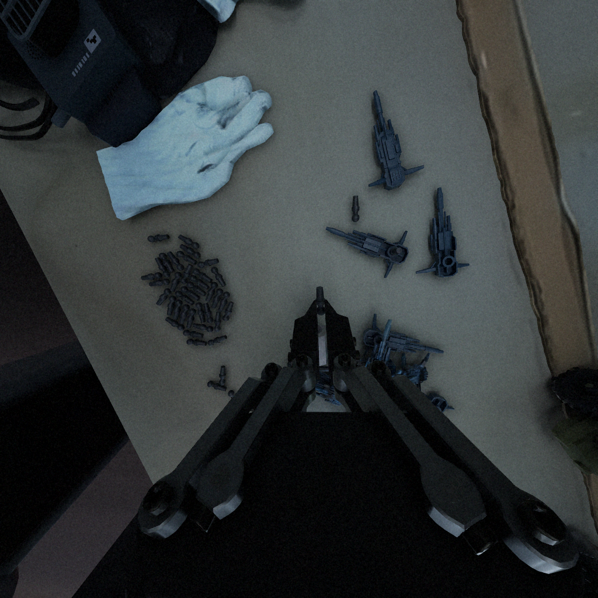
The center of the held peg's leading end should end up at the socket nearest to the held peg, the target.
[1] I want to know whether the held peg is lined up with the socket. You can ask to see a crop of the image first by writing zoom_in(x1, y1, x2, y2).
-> zoom_in(270, 260, 370, 360)
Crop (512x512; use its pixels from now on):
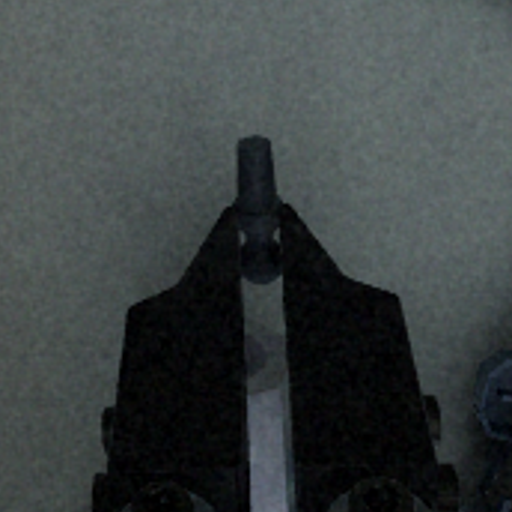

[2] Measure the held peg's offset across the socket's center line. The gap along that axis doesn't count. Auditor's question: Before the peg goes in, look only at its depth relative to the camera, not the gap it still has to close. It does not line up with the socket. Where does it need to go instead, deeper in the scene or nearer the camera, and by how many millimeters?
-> Deeper in the scene, 3.4 mm
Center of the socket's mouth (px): [227, 357]
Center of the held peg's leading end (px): [262, 281]
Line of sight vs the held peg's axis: 56°
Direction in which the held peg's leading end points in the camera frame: [0.11, 0.87, 0.49]

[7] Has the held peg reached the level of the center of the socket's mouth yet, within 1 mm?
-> No
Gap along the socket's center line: 16.8 mm
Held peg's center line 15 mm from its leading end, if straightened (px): [256, 194]
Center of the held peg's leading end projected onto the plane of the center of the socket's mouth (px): [267, 368]
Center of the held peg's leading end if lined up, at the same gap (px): [219, 271]
